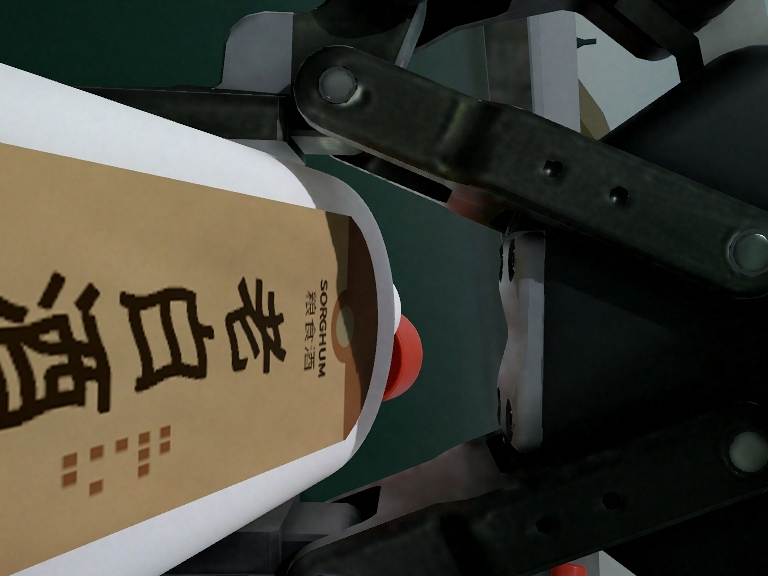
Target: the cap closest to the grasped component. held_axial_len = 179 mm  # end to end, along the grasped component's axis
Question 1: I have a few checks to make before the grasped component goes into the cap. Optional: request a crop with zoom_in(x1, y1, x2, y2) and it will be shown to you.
zoom_in(110, 110, 490, 490)
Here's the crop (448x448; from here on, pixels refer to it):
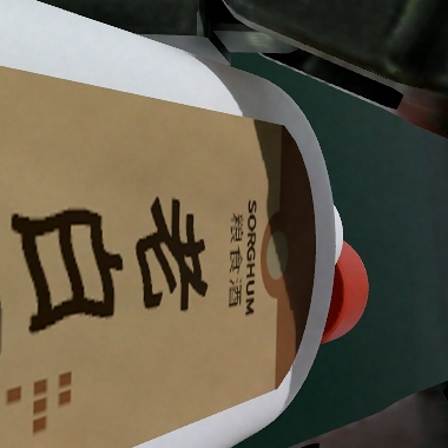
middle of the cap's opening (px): (290, 291)
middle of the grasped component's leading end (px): (295, 235)
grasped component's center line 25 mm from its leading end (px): (249, 238)
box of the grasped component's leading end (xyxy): [248, 183, 344, 286]
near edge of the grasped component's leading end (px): (344, 229)
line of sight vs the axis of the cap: 24.6°
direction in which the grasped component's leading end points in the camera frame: [0.34, 0.00, 0.94]
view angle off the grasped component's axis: 21.9°
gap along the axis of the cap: 10.4 mm
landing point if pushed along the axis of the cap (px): (313, 234)
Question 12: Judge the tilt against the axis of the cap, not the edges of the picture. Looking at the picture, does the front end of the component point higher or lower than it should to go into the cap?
higher
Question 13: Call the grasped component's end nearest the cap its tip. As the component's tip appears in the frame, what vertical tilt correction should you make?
Tip tilted down
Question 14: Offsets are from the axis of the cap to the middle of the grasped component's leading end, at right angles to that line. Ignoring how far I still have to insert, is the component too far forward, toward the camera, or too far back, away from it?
It's too far forward.
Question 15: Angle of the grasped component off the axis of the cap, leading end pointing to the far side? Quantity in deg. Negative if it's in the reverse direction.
2.0
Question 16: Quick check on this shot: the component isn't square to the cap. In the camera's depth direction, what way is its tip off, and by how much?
Away from the camera, 2.0°
